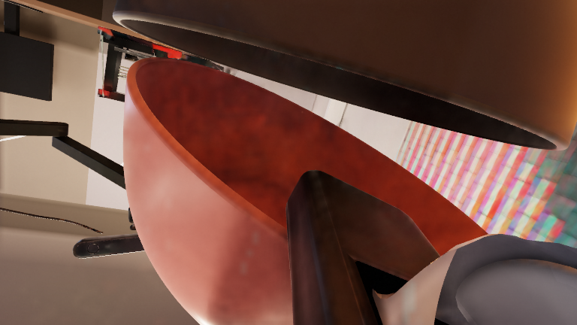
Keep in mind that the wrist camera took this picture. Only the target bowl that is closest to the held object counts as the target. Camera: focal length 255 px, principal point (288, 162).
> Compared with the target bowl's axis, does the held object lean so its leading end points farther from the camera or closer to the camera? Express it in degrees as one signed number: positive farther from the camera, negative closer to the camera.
-3
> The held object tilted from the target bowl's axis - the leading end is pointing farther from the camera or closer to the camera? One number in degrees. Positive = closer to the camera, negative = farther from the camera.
3
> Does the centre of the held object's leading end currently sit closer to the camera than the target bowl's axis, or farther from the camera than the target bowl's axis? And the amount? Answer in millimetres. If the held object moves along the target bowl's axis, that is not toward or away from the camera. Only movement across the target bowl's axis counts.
Can't tell exactly from this view: somewhere between 27 mm closer and 1 mm farther. I'd look again from closer, or from another side.
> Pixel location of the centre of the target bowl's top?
(325, 91)
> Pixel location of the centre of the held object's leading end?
(337, 147)
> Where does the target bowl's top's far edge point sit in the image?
(329, 97)
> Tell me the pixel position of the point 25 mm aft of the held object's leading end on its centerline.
(310, 190)
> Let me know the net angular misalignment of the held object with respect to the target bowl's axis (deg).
13
